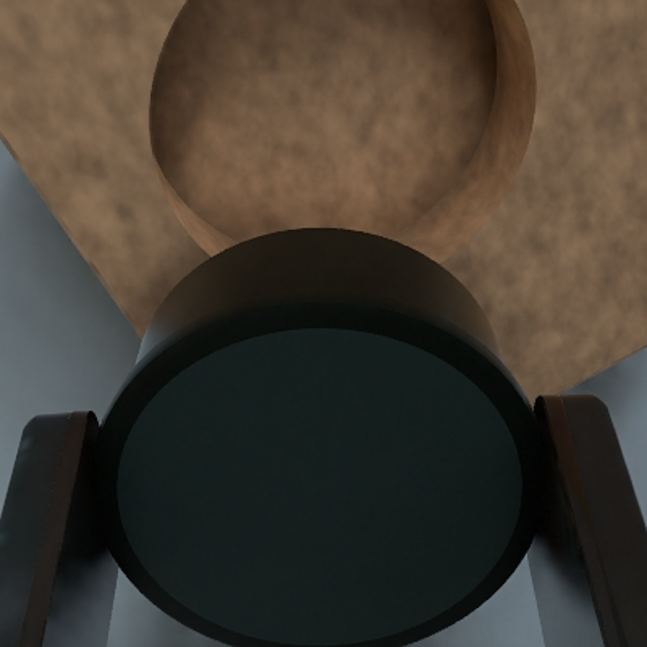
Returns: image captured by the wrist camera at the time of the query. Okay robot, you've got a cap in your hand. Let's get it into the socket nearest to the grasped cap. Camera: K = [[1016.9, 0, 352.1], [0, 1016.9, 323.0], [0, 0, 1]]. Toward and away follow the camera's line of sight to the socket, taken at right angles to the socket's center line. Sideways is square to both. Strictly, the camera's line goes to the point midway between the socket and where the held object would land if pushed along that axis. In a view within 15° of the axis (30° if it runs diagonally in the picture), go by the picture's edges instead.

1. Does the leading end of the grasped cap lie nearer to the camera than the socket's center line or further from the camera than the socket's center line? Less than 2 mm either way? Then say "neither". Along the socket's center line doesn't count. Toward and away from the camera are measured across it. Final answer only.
Further
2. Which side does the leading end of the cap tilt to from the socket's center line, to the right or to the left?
Right
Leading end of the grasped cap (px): (320, 393)
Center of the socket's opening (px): (351, 121)
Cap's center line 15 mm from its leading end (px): (320, 471)
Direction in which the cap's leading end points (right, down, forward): [-0.03, -0.50, 0.87]
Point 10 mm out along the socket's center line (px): (375, 151)
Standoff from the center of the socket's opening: 7.0 mm
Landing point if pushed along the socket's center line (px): (307, 363)
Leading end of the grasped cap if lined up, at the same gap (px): (368, 142)
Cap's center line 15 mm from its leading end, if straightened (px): (352, 468)
